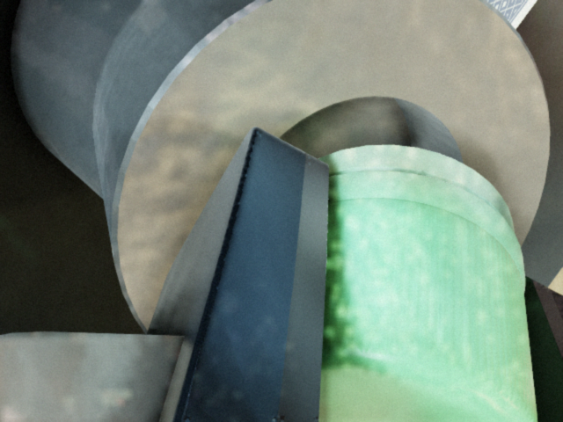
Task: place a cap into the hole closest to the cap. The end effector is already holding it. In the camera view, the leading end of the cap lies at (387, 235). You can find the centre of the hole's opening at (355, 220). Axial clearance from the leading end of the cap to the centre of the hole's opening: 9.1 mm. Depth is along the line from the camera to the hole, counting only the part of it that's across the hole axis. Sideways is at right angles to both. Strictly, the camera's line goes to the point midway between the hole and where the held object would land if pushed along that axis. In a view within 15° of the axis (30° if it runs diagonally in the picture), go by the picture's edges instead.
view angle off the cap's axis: 47°
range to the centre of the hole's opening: 7.2 cm
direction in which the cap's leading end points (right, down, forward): [0.19, -0.70, 0.69]

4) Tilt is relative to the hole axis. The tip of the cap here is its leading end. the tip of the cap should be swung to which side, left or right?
left

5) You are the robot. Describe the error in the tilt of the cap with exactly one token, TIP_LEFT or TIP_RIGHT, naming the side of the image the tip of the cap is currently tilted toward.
TIP_RIGHT

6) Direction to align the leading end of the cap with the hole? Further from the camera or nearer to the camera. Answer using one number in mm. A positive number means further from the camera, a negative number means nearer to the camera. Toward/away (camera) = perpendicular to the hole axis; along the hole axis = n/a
2.8

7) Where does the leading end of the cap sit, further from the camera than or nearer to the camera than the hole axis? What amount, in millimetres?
nearer, 2.8 mm
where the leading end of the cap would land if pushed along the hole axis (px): (351, 198)
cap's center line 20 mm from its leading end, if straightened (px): (510, 359)
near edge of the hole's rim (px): (277, 139)
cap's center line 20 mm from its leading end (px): (372, 412)
